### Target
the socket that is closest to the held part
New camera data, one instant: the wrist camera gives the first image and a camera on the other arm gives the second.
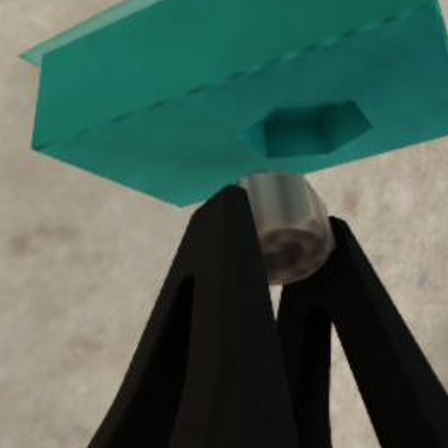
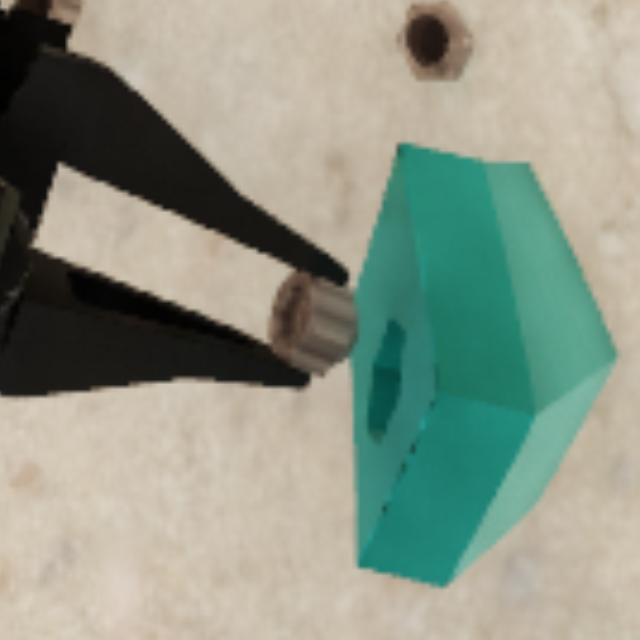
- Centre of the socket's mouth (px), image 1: x=306, y=132
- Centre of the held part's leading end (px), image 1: x=265, y=190
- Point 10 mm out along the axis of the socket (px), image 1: x=313, y=178
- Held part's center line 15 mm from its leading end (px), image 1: x=276, y=256
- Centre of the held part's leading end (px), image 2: x=343, y=333
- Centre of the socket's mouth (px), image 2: x=385, y=380
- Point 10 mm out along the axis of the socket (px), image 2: x=345, y=371
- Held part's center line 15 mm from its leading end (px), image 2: x=292, y=313
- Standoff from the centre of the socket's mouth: 10.6 mm
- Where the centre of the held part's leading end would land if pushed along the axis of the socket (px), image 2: x=385, y=342
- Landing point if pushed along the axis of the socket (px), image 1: x=260, y=141
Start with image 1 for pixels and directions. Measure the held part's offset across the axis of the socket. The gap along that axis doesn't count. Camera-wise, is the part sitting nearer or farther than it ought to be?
farther
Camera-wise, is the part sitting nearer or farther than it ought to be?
farther
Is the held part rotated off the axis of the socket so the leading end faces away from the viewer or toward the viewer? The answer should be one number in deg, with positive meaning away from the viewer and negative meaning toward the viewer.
+20
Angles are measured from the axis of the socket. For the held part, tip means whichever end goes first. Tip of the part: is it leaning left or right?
Left.
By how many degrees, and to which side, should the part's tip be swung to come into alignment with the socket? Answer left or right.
3 degrees, right
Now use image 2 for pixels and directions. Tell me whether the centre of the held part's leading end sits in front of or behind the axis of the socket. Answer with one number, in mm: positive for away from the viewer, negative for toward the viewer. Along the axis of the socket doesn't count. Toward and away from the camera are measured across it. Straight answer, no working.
+6.1
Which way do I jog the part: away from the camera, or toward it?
toward
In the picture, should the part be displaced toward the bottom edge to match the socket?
Yes
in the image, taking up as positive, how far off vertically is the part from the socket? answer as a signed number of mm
+7.6 mm
